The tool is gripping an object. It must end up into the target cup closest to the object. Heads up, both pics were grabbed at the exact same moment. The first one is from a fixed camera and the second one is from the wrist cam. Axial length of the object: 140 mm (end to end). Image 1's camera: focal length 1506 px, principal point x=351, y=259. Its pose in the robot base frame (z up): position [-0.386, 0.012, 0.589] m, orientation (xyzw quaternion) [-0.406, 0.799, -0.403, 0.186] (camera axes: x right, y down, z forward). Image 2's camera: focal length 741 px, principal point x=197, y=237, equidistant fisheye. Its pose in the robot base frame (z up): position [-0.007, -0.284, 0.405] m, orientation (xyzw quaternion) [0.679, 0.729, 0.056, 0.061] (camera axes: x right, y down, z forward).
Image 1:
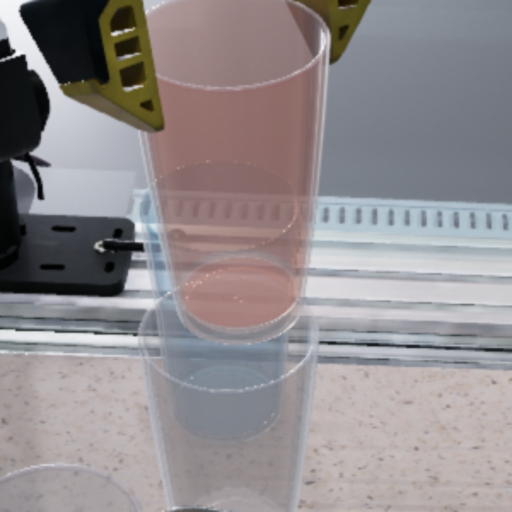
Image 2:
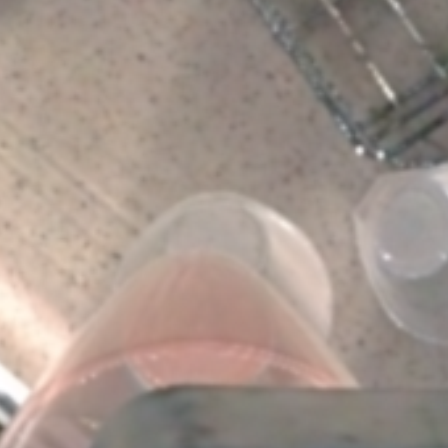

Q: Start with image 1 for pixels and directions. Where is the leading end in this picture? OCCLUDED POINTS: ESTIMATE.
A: x=239, y=305
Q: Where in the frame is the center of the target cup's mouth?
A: x=229, y=331
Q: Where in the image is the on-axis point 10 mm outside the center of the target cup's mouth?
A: x=228, y=314
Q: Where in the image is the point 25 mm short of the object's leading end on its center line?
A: x=238, y=262
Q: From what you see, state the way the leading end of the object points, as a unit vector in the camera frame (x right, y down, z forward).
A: [-0.01, 0.80, 0.60]
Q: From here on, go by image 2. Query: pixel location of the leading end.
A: x=197, y=327
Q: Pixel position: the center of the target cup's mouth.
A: x=222, y=311
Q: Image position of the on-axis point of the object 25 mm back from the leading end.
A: x=196, y=350
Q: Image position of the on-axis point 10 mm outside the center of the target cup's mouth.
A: x=222, y=319
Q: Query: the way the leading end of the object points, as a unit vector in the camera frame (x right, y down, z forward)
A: [0.00, -0.18, 0.98]
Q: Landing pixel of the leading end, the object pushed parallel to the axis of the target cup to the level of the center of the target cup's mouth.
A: x=197, y=320
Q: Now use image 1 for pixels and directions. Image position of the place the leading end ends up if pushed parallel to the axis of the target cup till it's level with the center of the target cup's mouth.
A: x=240, y=319
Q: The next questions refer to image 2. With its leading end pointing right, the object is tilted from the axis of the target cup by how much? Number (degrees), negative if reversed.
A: -1
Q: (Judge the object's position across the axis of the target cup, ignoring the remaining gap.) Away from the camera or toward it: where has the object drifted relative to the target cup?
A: Away from it
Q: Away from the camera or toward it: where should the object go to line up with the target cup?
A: Toward it
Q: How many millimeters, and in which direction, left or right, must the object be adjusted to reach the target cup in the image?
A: 9.2 mm, right
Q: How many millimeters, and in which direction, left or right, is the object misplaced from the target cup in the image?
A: 9.2 mm, left
